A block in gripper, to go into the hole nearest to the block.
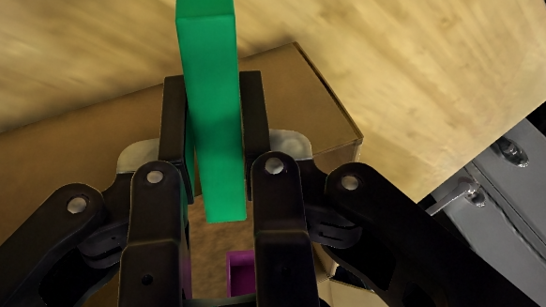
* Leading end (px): (224, 191)
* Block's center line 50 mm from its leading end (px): (215, 98)
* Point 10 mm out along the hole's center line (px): (244, 273)
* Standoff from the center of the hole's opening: 82.3 mm
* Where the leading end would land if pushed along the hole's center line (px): (234, 279)
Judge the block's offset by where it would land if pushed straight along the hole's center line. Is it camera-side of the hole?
No.
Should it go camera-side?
Yes.
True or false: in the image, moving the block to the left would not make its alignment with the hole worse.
False
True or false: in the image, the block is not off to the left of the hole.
False
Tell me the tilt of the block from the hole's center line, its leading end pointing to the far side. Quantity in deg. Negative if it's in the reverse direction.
-3.2
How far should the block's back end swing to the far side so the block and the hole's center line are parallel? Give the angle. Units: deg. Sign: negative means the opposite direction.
-3.2
